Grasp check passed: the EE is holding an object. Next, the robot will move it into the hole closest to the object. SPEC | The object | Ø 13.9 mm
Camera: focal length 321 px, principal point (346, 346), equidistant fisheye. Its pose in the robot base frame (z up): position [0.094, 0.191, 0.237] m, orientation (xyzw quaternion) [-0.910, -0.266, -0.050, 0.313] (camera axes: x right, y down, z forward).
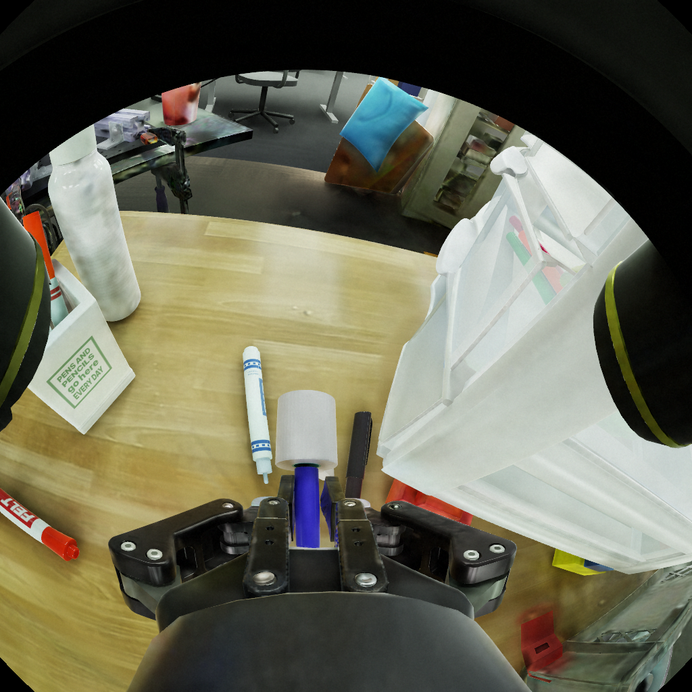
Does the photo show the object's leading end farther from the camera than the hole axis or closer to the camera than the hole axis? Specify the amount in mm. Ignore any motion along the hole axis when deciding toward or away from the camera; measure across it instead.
Can't tell exactly from this view: somewhere between 7.0 mm closer and 5.0 mm farther. A closer look or another angle would help.
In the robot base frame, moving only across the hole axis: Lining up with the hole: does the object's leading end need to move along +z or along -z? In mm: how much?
Can't tell exactly from this view: somewhere between 10.0 mm -z and 1.0 mm +z. I'd look again from closer, or from another side.
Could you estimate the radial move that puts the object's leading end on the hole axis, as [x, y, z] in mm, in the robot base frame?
[0.4, 0.3, -3.4]
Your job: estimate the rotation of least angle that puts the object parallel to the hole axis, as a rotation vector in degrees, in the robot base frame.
[0, 0, 0]
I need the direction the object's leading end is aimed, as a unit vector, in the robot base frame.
[-0.51, 0.86, 0.00]
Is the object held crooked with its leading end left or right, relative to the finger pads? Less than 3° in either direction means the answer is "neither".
neither
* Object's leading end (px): (306, 468)
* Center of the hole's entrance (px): (306, 466)
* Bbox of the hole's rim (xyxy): [293, 463, 319, 468]
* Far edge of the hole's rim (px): (306, 468)
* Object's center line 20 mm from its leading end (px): (306, 503)
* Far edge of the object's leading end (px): (306, 471)
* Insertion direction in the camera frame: [-0.05, -0.83, 0.55]
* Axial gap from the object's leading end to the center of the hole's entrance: 2.4 mm
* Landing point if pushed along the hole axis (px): (306, 464)
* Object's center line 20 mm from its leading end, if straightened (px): (306, 503)
